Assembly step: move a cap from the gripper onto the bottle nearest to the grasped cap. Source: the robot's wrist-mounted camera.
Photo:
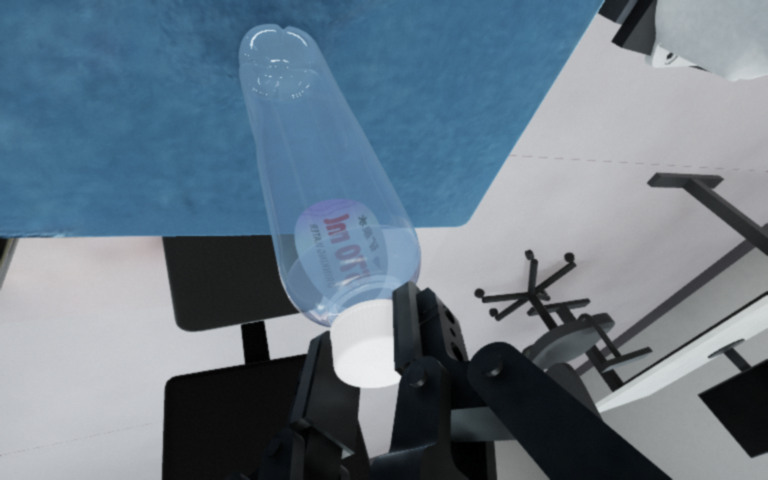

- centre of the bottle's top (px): [369, 308]
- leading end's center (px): [374, 328]
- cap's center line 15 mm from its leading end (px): [380, 365]
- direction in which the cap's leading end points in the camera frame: [-0.16, -0.65, 0.75]
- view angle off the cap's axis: 54.0°

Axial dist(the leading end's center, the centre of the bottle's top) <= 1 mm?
no
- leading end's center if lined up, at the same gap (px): [376, 330]
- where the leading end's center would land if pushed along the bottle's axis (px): [367, 307]

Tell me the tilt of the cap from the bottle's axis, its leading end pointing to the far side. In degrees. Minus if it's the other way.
10.0

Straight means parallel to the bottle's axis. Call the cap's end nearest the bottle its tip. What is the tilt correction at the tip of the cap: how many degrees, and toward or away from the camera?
10.0° toward the camera

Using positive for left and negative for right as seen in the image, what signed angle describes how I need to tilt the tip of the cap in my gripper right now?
8.2°

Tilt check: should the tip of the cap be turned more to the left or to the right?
left
